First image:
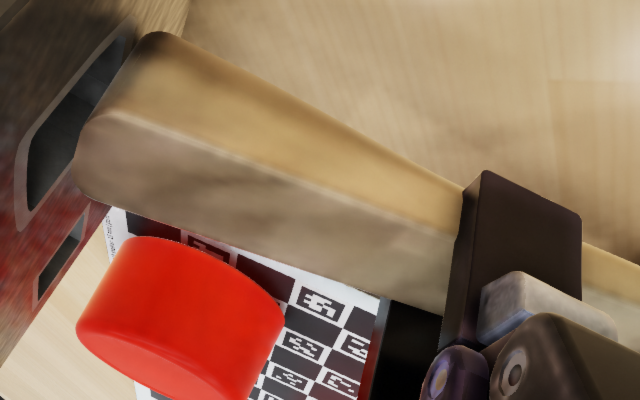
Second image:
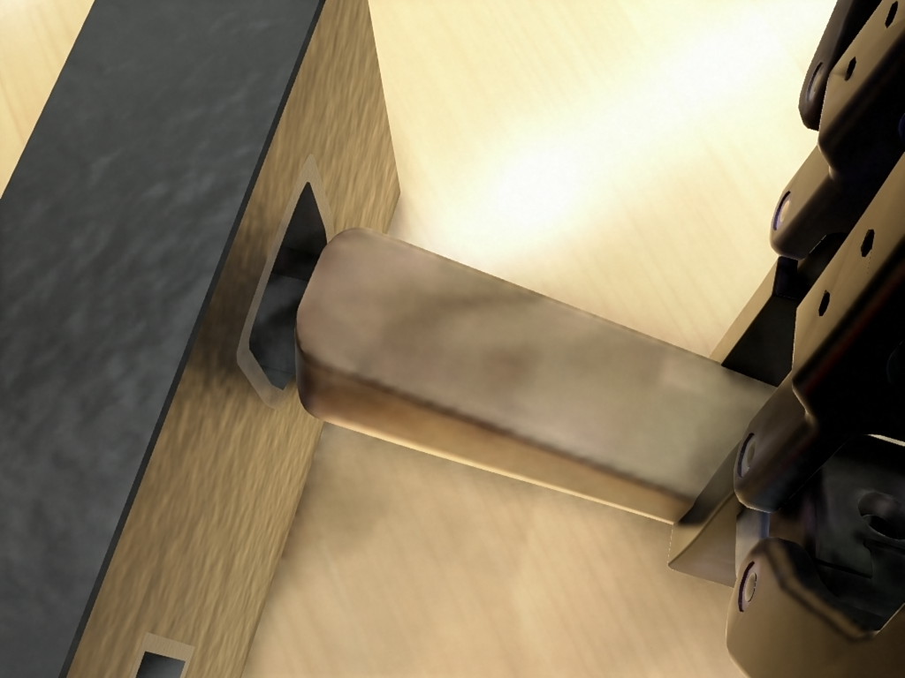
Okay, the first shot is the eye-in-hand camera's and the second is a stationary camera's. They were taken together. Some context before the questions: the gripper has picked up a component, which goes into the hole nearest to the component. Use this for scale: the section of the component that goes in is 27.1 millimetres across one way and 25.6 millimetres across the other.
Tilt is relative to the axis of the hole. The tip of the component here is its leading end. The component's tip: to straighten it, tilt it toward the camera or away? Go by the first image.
Away, by 3°.
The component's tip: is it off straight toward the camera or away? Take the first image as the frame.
Toward, by 3°.
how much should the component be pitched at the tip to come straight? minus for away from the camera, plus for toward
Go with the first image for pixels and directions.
-3°
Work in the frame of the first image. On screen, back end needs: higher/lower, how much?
Lower, 3°
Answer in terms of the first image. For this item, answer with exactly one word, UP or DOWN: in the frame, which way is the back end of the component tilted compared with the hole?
UP
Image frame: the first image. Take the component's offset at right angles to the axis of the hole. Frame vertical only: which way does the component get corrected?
Toward the bottom
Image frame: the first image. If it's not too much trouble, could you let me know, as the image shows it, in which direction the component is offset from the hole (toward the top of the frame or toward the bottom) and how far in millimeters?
Toward the top of the frame, 6 mm
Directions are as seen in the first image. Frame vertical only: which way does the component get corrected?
Toward the bottom
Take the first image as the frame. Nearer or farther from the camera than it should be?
farther
